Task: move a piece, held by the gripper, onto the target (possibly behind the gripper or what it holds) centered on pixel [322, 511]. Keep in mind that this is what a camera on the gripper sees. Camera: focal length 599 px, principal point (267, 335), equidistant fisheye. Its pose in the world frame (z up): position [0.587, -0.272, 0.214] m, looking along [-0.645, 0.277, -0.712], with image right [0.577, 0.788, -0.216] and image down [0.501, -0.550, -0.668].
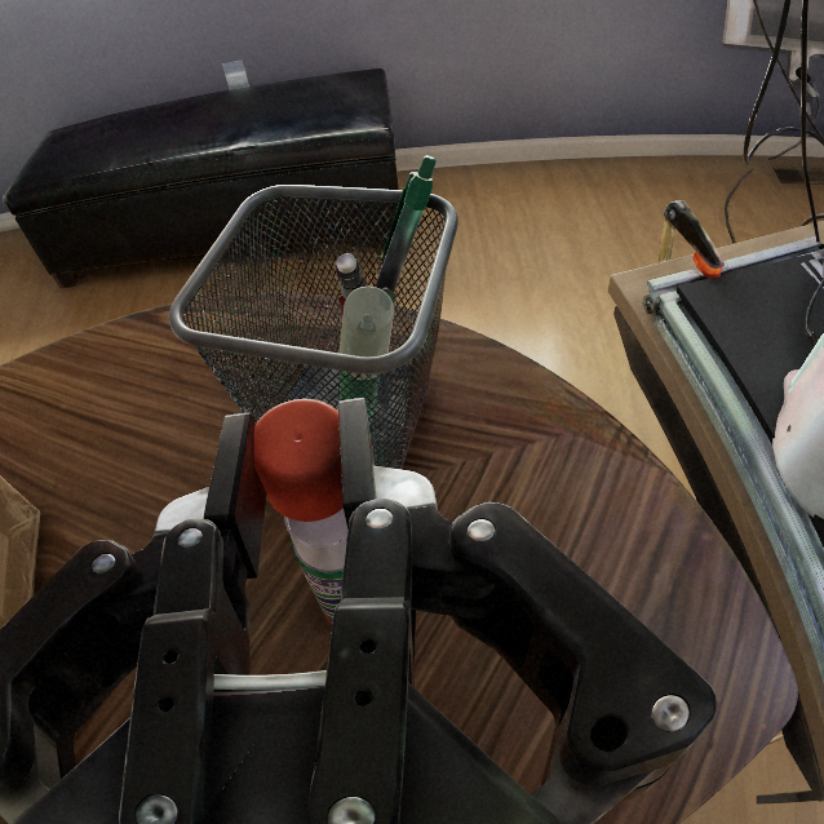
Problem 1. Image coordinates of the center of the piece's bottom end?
(311, 479)
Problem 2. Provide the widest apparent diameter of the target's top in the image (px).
79 px
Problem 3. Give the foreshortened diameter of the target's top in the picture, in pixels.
69 px
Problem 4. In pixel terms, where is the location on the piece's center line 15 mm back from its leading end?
(302, 451)
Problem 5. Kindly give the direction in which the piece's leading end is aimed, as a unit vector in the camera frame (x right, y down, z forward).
[0.21, 0.68, 0.70]
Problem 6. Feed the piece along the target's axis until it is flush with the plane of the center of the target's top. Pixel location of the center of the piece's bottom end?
(319, 504)
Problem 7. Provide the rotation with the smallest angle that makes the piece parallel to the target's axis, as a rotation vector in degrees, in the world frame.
[1, 0, 0]
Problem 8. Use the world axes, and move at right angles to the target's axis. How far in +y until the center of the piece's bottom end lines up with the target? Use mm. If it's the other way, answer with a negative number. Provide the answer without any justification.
-0.9
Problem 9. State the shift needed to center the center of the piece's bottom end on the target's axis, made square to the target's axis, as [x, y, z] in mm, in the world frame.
[2.7, -0.9, 0.0]
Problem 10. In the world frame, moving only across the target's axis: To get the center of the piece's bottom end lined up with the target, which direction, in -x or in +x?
+x
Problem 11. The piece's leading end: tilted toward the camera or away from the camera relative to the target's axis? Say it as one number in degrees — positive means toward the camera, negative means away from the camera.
+1
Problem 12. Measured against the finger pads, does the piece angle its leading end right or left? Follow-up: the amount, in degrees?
Left, 1°
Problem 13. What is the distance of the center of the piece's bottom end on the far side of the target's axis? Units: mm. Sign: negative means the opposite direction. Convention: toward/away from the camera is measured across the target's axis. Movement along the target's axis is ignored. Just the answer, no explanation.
+2.9
